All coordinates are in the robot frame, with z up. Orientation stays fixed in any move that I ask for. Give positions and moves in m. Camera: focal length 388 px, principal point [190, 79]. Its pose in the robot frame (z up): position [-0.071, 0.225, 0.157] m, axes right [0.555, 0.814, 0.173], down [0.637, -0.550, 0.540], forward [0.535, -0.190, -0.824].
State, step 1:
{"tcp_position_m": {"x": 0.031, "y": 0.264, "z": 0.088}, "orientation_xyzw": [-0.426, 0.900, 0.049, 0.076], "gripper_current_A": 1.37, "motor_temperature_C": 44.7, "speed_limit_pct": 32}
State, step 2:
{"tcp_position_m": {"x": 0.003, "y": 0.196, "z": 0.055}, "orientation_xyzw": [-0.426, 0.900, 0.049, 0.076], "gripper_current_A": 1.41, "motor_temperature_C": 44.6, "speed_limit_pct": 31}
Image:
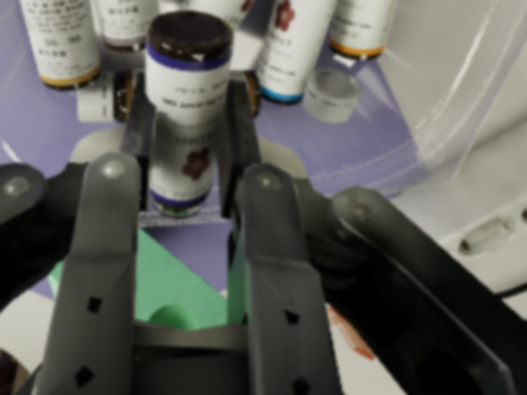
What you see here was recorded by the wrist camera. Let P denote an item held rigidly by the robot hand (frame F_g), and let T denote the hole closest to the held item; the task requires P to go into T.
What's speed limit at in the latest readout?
31%

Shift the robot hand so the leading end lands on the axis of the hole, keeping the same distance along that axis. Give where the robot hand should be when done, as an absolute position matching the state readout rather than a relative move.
{"x": 0.000, "y": 0.191, "z": 0.067}

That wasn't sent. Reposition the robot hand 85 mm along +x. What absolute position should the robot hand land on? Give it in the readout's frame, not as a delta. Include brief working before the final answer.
Now at {"x": 0.003, "y": 0.196, "z": 0.055}
Move by {"x": 0.085, "y": 0.000, "z": 0.000}
x: 0.003 + 0.085 = 0.088
y: 0.196 + 0.000 = 0.196
z: 0.055 + 0.000 = 0.055
=> {"x": 0.088, "y": 0.196, "z": 0.055}
